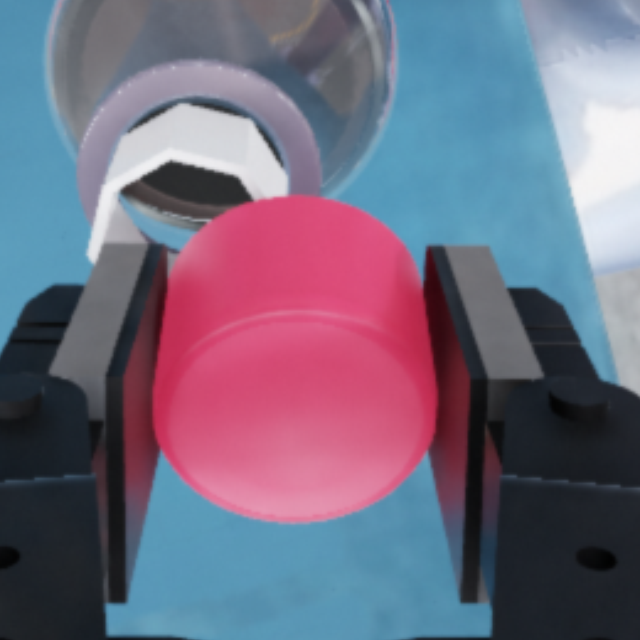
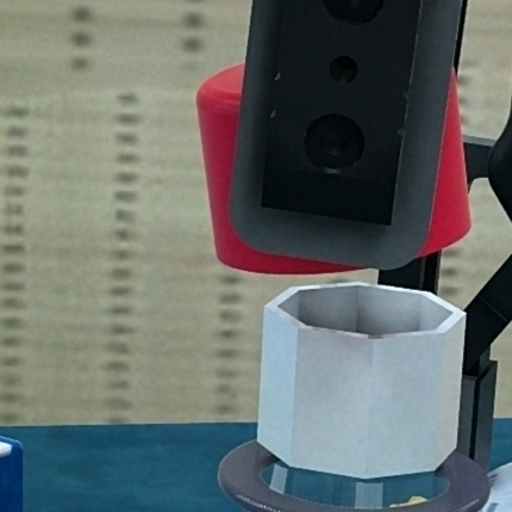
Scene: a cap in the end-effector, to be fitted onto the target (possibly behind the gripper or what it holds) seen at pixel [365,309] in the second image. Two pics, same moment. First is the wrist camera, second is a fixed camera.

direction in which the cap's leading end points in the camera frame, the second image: [0.11, 0.96, 0.25]
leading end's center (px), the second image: [343, 237]
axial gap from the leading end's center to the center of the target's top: 12.5 mm

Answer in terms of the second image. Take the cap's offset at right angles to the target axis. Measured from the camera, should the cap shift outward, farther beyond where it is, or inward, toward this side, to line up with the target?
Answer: Outward

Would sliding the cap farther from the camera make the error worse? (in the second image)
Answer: No
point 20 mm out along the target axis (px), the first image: [170, 316]

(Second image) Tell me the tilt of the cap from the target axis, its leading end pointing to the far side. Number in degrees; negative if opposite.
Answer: 0

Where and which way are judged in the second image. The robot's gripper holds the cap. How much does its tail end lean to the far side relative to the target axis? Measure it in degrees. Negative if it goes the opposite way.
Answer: 0
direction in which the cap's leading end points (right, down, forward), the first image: [-0.03, -0.45, 0.89]
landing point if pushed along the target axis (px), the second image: [337, 339]
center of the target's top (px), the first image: [186, 241]
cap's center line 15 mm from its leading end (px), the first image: [295, 389]

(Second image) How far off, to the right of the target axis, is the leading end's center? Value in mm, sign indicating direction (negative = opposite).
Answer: -3.1
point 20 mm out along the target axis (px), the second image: [375, 151]
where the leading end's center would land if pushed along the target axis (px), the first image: [295, 259]
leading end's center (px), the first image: [294, 305]

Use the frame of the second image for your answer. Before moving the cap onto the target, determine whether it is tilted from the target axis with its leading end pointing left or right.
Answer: right

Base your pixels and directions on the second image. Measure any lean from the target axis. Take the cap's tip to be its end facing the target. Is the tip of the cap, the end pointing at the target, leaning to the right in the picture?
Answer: Yes
